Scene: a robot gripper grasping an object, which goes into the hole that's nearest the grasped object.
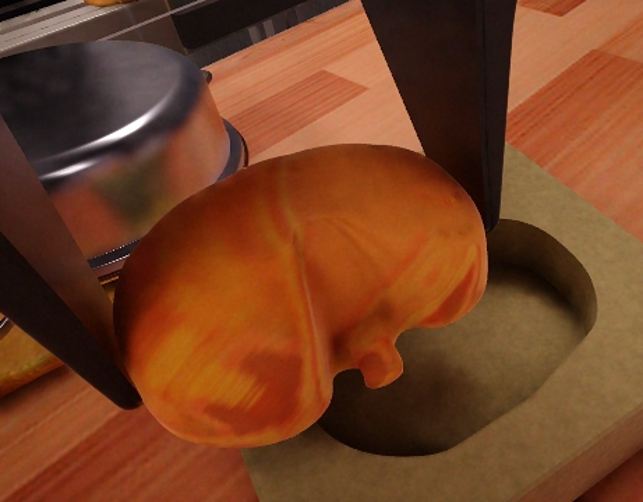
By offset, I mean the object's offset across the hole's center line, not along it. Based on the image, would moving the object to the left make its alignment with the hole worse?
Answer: Yes
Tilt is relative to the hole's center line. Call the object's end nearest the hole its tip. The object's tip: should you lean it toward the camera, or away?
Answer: away
